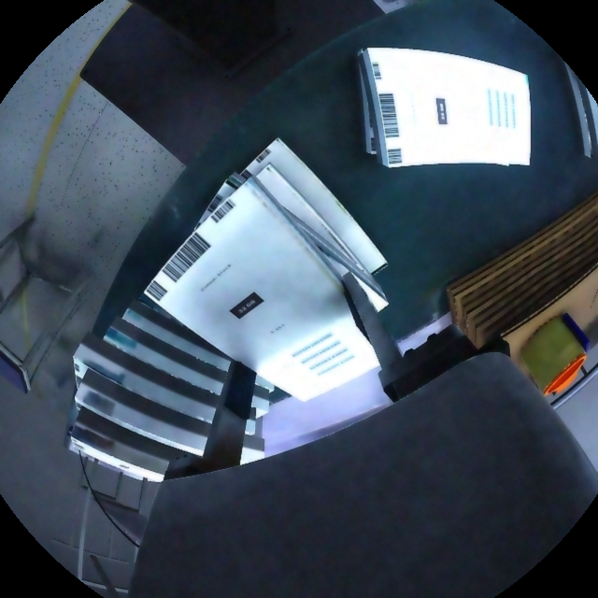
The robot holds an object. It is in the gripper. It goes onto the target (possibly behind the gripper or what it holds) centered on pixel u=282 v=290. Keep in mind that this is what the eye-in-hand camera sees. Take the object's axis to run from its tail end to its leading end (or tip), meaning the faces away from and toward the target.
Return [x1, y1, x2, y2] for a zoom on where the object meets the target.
[110, 140, 450, 480]
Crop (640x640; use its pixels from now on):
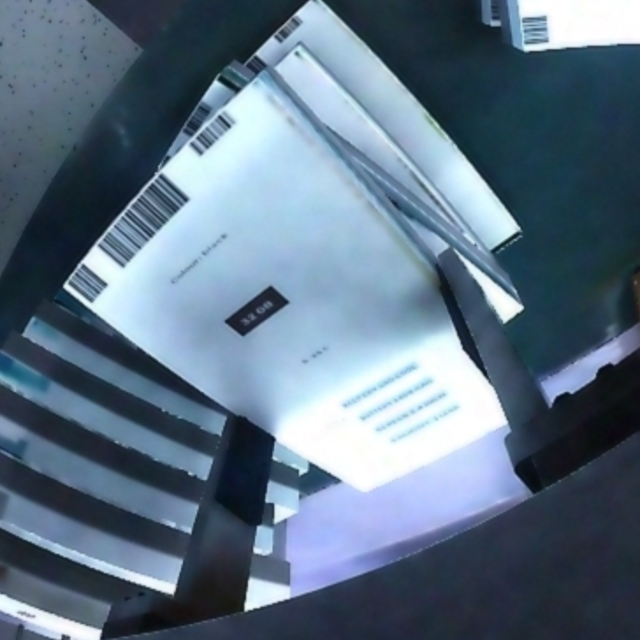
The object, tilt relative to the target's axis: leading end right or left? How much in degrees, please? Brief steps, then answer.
Leading end at (326, 313)
20 mm back along its center line: (327, 351)
If it were straight, that would be at (326, 353)
The difference has a component of 1.0 px right
At about 3.05 px/mm, that's 1.0 / 3.05 = 0.3 mm
Its tail end leans asin(0.3 / 20) = 1° that way, so its leading end points left
=> 1° left
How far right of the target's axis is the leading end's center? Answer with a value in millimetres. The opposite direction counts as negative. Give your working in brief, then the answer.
Leading end at (326, 313), target at (324, 282)
Gap along the axis ≈ 18.1 mm
Pushed straight on, it lands at (326, 282)
Its miss has a component of 2.2 px right
Scale that way ≈ 2.56 px/mm
Offset = 2.2 / 2.56 = 0.9 mm
=> 0.9
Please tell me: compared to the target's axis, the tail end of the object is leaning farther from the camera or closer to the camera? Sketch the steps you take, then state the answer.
If it were straight, the object would be seen about 41° from end-on
It's seen about 38° from end-on
Its tail end leans 41 - 38 = 3° closer to the camera, so its leading end points farther from the camera
=> Closer
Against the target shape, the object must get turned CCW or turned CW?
CCW
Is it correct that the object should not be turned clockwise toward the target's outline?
Yes
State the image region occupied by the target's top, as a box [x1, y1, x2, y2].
[107, 71, 525, 409]
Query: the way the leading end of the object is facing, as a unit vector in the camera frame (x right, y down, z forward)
[-0.06, -0.59, 0.80]
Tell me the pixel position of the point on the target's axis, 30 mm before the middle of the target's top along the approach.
(323, 336)
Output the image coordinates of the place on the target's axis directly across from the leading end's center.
(323, 313)
